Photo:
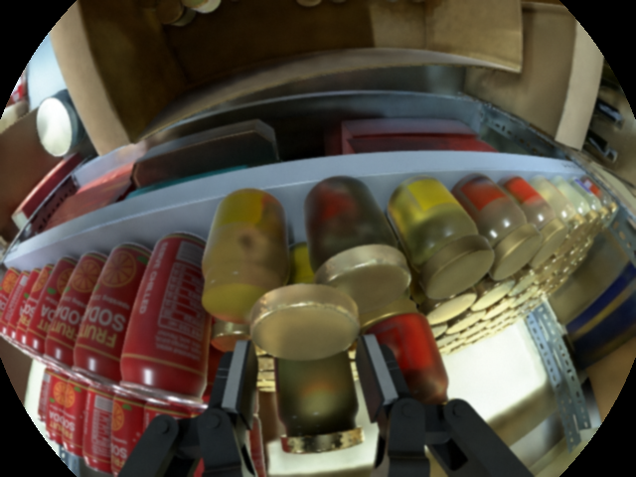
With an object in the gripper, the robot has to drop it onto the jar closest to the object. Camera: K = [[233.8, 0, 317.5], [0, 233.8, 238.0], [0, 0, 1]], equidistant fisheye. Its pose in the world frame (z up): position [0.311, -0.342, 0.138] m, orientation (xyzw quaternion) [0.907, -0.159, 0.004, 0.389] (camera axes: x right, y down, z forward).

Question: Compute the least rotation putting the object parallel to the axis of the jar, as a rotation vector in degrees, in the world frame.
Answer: [10, 0, 0]

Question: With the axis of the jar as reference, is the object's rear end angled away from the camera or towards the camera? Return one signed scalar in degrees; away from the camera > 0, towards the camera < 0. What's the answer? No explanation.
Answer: -10

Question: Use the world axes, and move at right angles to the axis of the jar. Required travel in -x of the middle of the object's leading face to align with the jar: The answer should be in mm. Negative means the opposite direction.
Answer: 30

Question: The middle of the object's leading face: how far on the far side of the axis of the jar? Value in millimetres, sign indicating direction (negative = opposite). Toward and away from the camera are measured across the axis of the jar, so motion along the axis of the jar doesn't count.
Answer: -6

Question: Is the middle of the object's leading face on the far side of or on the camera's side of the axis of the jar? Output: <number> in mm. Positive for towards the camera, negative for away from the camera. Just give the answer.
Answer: 6

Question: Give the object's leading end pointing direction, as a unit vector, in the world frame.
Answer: [0.00, -0.18, -0.98]

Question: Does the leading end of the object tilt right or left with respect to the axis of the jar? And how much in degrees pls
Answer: right, 4°

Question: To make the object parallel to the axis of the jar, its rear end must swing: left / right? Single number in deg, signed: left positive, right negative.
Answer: -4
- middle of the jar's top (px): [243, 307]
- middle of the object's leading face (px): [304, 319]
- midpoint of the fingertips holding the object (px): [306, 358]
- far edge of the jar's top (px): [247, 324]
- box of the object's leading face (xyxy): [250, 282, 358, 345]
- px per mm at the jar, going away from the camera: 1.0
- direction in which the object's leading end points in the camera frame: [-0.08, -0.57, 0.81]
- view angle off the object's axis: 55°
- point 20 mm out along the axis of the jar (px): [241, 344]
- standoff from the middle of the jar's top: 10 mm
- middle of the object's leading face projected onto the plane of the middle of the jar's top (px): [302, 301]
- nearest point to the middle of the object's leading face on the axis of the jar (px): [242, 325]
